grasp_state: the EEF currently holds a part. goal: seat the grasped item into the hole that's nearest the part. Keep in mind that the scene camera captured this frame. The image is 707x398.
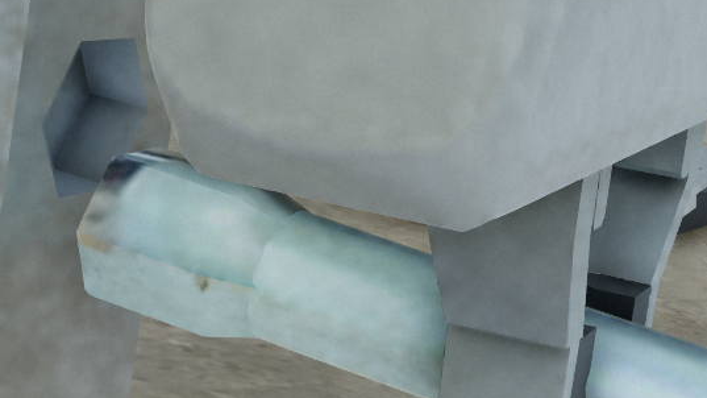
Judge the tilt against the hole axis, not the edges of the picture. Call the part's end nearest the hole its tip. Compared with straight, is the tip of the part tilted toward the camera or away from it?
The tip is tilted 4° toward the camera.

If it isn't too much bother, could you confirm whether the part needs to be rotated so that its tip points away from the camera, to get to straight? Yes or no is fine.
Yes

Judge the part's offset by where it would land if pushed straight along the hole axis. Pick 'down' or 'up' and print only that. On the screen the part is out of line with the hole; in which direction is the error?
down

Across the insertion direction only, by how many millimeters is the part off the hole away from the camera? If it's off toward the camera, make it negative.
-9.2 mm

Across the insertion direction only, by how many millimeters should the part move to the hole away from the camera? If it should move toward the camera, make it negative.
+9.2 mm

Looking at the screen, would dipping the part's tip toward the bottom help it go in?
Yes

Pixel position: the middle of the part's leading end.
(118, 217)

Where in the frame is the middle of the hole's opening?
(97, 116)

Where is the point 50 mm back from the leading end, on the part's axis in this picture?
(392, 315)

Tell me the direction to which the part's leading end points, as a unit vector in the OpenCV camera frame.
[-0.91, -0.31, 0.27]

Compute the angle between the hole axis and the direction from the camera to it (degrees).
57°

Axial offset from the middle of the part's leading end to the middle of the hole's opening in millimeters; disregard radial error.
15.7 mm

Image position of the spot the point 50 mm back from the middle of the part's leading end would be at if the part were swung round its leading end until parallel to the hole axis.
(387, 303)

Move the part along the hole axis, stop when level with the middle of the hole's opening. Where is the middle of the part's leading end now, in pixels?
(40, 192)

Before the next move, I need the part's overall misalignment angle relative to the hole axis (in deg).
4°
